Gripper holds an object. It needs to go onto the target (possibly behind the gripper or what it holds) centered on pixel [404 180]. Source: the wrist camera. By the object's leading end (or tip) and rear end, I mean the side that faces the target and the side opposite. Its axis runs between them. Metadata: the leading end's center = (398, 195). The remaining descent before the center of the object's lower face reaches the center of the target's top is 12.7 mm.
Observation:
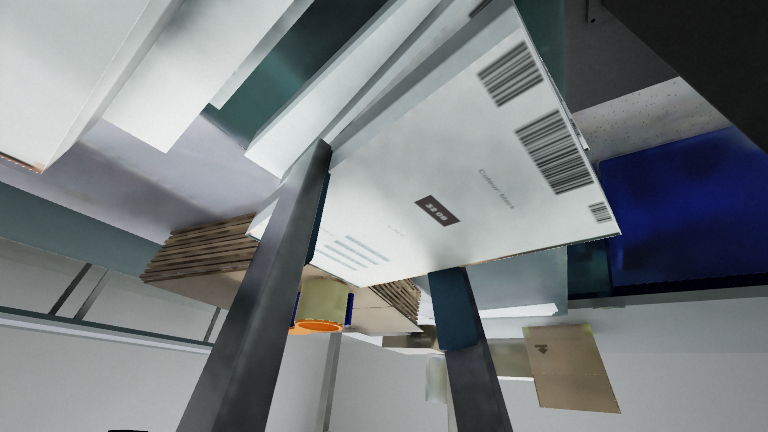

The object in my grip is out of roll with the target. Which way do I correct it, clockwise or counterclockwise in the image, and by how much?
Counterclockwise, by 2°.
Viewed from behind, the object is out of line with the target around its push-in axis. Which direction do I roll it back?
Counterclockwise
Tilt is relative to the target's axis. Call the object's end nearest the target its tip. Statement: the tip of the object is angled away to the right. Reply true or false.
true
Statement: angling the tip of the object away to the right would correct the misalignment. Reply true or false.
false
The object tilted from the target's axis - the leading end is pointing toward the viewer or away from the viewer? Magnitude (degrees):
Away, 1°
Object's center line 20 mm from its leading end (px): (392, 227)
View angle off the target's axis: 48°
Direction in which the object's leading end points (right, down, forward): [0.16, -0.81, 0.56]
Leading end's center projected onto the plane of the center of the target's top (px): (398, 177)
